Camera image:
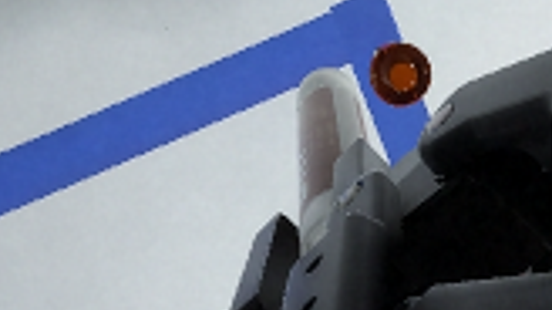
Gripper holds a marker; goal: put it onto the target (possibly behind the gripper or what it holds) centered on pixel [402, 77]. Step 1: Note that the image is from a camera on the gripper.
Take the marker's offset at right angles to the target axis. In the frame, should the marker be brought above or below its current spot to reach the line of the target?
Above
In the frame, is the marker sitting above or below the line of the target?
Below
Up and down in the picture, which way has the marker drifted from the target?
Down
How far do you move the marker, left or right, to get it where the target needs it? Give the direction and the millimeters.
22.9 mm right
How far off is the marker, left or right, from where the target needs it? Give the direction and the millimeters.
22.9 mm left
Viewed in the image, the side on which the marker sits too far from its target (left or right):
Left
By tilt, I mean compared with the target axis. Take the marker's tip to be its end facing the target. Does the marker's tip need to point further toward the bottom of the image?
Yes
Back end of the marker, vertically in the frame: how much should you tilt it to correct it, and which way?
7.9°, up
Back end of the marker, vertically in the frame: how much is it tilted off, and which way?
7.9°, down
